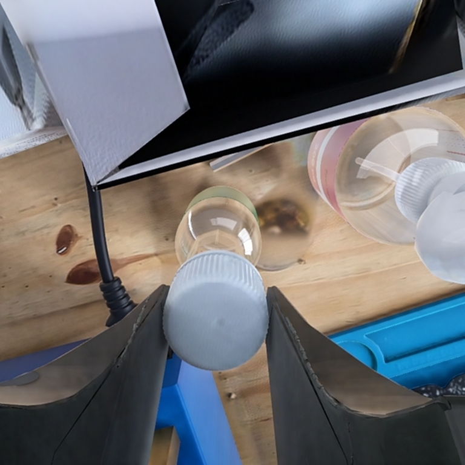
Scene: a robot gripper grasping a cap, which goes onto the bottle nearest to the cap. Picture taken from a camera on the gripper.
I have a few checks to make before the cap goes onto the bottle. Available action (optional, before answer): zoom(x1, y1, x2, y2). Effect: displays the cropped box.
zoom(130, 170, 310, 350)
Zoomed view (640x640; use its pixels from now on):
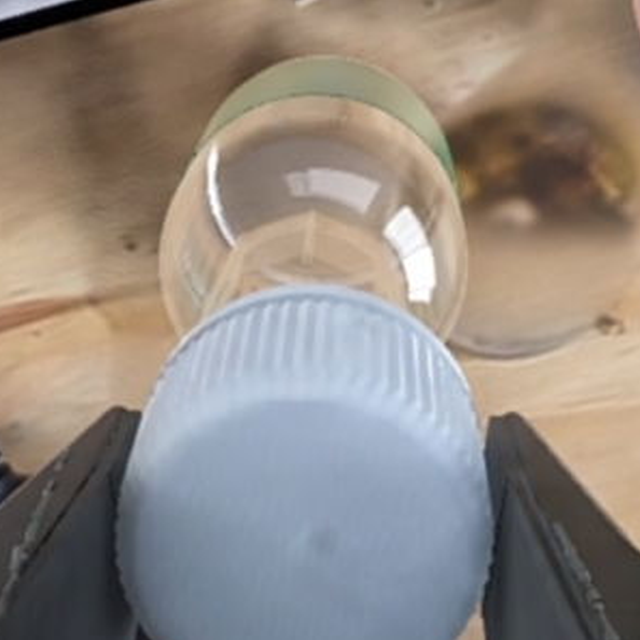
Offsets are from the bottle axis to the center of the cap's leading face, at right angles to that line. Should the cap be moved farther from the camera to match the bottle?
Yes
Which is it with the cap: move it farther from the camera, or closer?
Move it farther from the camera, 6.0 mm.
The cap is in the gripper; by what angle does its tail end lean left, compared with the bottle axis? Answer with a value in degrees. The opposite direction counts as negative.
0
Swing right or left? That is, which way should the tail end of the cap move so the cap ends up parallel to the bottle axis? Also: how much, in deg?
0 degrees
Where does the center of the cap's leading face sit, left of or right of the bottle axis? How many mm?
2.0 mm right
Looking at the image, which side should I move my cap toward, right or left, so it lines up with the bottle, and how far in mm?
Left, 2.0 mm
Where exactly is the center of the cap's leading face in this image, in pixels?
(311, 442)
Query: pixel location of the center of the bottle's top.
(300, 360)
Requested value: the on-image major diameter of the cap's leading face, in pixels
334
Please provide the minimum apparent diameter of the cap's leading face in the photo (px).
308
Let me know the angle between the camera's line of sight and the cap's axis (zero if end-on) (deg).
23
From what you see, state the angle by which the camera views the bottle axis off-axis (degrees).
20
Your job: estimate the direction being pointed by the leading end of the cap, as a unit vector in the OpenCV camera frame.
[0.00, -0.26, 0.96]
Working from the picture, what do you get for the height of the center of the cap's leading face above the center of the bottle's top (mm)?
38.6
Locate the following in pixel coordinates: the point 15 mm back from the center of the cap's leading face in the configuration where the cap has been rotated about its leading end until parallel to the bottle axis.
(306, 510)
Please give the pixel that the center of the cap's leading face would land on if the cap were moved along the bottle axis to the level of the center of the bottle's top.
(321, 314)
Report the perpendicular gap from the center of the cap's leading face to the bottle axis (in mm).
6.3
